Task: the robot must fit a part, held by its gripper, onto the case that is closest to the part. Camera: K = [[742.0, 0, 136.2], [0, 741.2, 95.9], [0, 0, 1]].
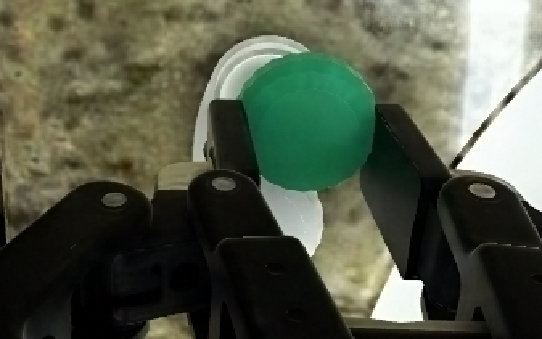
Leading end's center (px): [303, 117]
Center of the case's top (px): [268, 102]
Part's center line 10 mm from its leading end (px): [307, 135]
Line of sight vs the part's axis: 23.7°
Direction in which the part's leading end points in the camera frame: [0.10, -0.36, 0.93]
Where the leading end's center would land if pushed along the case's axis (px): [300, 105]
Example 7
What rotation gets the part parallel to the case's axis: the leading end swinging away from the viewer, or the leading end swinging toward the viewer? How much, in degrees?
6.5° away
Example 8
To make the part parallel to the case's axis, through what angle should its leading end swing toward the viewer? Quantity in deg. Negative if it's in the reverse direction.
-6.5
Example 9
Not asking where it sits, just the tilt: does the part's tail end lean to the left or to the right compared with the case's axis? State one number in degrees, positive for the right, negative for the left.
0.8
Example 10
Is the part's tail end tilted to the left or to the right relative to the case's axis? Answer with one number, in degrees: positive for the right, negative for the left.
0.8
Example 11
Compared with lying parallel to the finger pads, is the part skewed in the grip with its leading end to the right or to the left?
Right
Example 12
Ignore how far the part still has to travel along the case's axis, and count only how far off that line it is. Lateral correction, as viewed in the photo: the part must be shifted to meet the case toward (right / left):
Left
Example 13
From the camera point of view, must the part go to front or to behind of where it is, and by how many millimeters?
To front, 2.1 mm
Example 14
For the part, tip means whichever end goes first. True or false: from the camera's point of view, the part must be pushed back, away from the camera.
False
